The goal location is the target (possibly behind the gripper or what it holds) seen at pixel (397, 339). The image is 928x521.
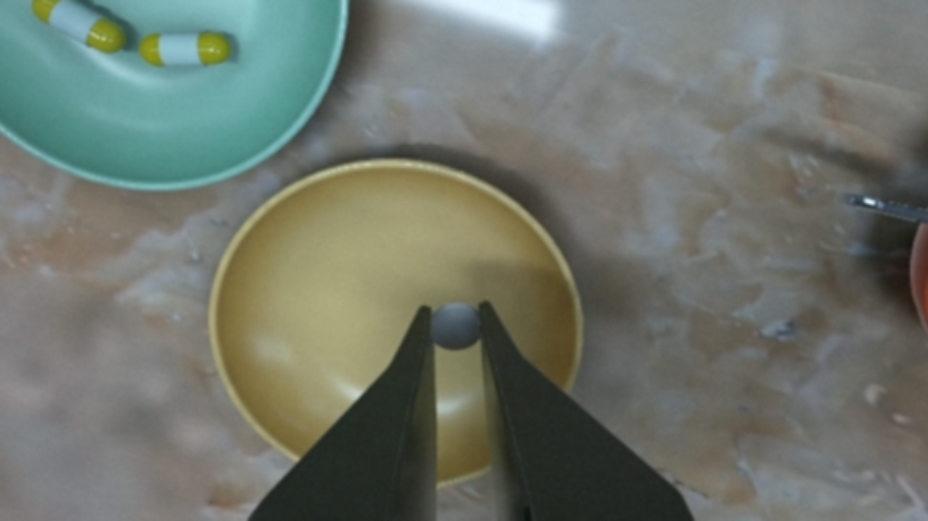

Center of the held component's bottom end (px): (455, 320)
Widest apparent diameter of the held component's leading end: 54 px
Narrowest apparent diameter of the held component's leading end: 42 px
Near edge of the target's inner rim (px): (428, 171)
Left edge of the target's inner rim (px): (216, 308)
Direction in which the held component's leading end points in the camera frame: [-0.09, -0.47, 0.88]
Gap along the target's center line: 12.9 mm
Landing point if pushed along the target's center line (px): (458, 295)
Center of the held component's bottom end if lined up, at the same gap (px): (390, 367)

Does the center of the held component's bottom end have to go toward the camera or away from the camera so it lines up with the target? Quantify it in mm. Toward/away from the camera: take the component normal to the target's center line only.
15.9 mm away

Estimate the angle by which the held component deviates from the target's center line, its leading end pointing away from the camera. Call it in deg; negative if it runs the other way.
-10
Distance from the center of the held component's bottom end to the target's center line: 20.8 mm
